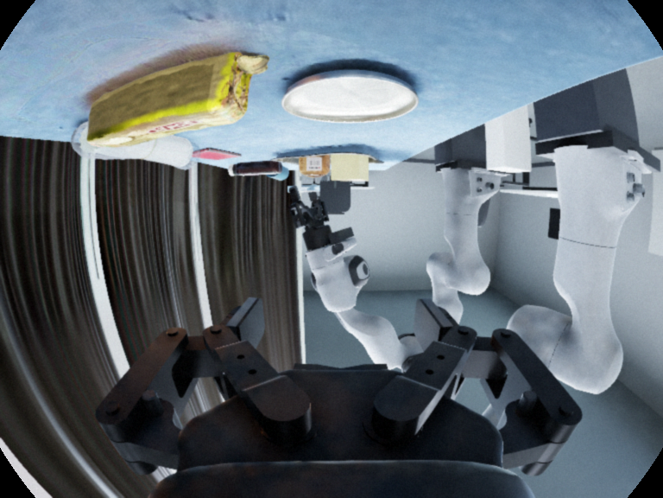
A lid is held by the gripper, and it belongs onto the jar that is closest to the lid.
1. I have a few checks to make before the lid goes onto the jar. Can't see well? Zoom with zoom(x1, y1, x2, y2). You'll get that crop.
zoom(240, 130, 340, 230)
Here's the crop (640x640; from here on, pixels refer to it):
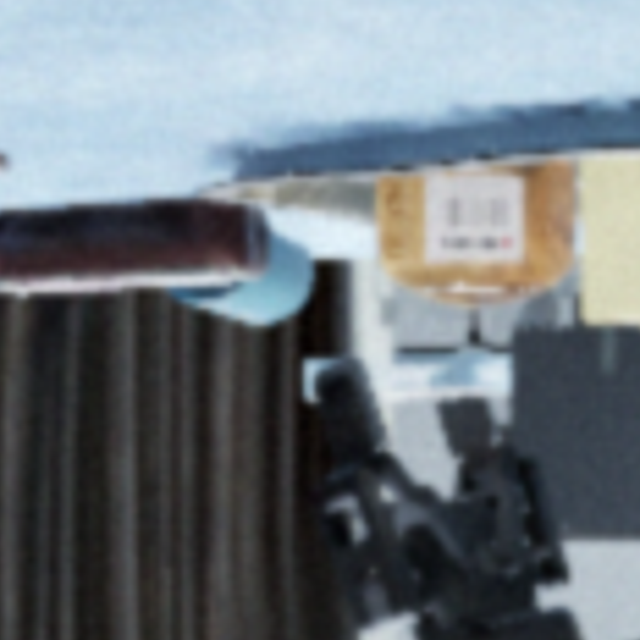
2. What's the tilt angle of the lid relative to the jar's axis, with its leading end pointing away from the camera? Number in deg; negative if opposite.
1
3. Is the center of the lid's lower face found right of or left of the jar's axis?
Left
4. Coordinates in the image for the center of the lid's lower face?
[407, 360]
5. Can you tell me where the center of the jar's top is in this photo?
[475, 325]
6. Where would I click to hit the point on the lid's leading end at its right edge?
[510, 357]
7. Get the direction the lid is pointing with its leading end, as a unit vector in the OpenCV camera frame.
[-0.02, -0.98, -0.18]
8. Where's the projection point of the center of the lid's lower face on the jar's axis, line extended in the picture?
[475, 359]
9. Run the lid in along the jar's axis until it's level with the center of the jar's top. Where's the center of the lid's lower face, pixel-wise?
[407, 326]
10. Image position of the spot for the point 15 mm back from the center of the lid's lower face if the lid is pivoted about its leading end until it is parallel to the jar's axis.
[407, 396]
